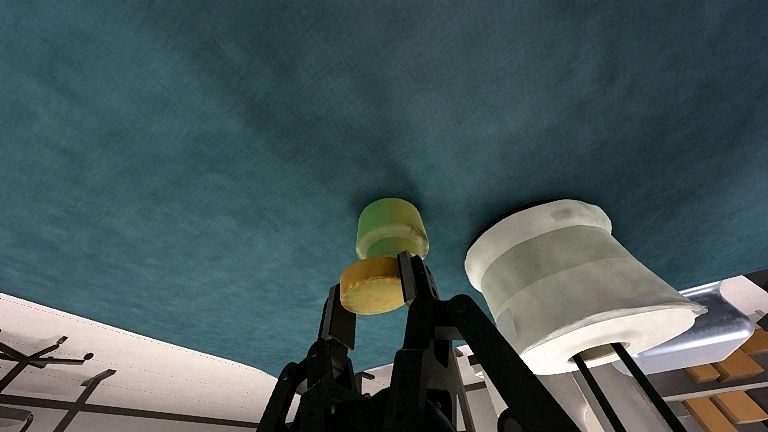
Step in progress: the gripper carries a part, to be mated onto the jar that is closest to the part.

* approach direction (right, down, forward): [-0.05, -0.65, 0.75]
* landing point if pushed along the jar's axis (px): (374, 263)
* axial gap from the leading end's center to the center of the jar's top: 11.4 mm
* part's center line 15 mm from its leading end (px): (378, 298)
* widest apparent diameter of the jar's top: 57 px
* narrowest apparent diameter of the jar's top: 34 px

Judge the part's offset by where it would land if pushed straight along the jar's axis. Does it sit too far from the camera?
No.

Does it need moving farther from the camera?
Yes.
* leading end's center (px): (375, 277)

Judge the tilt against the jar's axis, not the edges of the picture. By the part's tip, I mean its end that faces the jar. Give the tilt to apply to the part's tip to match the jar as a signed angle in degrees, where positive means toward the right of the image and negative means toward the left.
+6°

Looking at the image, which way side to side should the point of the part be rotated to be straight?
Right
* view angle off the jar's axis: 54 degrees
